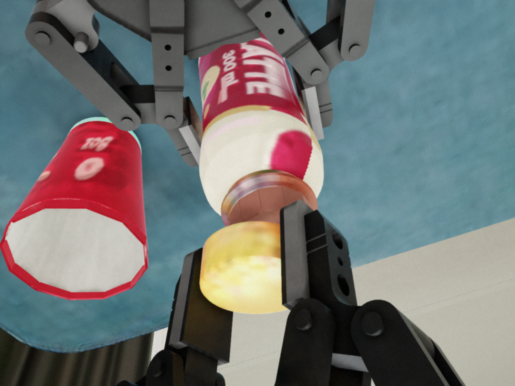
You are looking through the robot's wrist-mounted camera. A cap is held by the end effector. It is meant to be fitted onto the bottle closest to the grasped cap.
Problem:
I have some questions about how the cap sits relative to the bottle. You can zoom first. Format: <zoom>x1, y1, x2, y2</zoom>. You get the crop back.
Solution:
<zoom>140, 120, 390, 370</zoom>
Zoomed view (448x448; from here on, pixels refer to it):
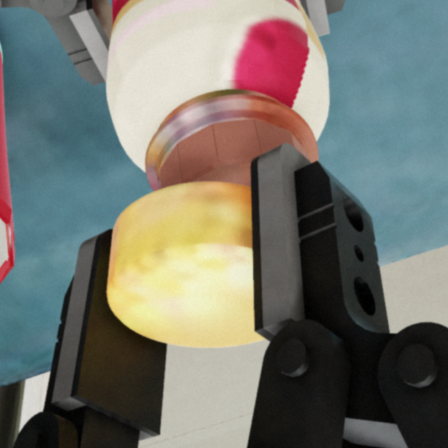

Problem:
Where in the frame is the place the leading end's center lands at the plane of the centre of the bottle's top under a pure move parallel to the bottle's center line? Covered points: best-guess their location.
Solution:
(206, 217)

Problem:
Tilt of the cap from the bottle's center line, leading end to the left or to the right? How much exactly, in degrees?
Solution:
right, 8.4°

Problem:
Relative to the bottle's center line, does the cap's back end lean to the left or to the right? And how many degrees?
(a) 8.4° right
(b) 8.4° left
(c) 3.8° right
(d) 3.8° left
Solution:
b

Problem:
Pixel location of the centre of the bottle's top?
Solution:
(242, 216)

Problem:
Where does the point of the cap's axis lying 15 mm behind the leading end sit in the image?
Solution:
(207, 300)

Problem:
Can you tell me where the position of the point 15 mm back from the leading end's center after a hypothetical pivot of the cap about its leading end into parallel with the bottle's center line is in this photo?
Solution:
(217, 293)

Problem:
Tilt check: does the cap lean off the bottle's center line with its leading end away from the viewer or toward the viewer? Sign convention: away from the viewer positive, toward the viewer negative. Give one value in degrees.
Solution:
-6.8

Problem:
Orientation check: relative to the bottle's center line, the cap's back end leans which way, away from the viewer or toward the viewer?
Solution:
away

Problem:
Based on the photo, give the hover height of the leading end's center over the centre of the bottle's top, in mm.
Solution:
5 mm

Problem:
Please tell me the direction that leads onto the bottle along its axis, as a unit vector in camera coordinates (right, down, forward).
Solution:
[-0.11, -0.63, 0.77]

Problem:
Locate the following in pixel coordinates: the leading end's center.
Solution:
(209, 234)

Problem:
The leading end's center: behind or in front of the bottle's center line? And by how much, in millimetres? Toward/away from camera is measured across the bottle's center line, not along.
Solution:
in front, 1 mm

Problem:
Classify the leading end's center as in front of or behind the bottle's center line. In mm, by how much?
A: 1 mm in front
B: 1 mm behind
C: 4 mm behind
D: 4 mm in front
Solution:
A

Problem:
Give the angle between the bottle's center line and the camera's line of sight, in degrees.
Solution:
46.5°

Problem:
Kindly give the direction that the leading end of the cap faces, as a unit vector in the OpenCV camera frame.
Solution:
[0.02, -0.73, 0.68]
